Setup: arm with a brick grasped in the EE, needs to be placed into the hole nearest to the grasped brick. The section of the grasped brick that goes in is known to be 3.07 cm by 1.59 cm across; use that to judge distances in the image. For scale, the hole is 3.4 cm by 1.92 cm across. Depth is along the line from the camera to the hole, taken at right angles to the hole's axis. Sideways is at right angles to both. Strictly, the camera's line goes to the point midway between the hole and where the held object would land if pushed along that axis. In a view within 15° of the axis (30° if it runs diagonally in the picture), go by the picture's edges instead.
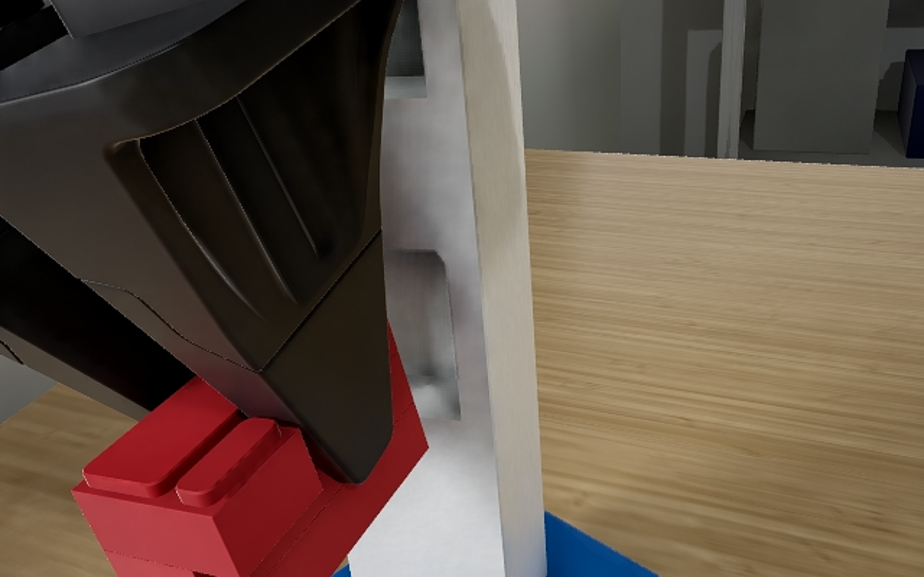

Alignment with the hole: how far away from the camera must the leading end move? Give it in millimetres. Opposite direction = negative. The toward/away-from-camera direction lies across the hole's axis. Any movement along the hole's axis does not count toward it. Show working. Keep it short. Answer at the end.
Leading end at (365, 368), hole at (400, 336)
Gap along the axis ≈ 10.5 mm
Pushed straight in, it lands at (386, 335)
Its miss has a component of 6.6 px away from the camera
Scale that way ≈ 4.59 px/mm
Offset = 6.6 / 4.59 = 1.4 mm
Final answer: -1.4
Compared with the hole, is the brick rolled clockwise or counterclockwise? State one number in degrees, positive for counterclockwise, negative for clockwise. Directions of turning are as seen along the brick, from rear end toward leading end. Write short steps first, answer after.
Across its leading end, its midline runs from (337, 286) to (390, 443)
Matched to the hole, that would run from (349, 287) to (378, 441)
So it's rolled about 9° counterclockwise
Final answer: 9
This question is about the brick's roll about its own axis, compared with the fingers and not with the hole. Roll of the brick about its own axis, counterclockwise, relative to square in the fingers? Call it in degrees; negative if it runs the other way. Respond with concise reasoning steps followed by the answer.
Across its leading end, its midline runs from (337, 286) to (390, 443)
Square in the fingers, that would run from (334, 286) to (393, 443)
So it's rolled about 2° clockwise
Final answer: -2
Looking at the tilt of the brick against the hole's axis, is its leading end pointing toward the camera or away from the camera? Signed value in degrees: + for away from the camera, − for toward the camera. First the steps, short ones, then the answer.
Leading end at (365, 368)
30 mm back along its center line: (250, 488)
If it were straight, that would be at (287, 489)
The difference has a component of 21.7 px away from the camera
At about 4.99 px/mm, that's 21.7 / 4.99 = 4.3 mm
Its rear end leans asin(4.3 / 30) = 8° that way, so its leading end points toward the camera
Final answer: -8
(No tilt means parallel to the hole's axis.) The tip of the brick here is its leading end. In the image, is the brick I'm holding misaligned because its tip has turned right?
Yes
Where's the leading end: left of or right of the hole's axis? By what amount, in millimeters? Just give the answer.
2.2 mm left
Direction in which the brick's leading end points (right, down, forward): [0.44, -0.48, 0.76]
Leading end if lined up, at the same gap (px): (379, 369)
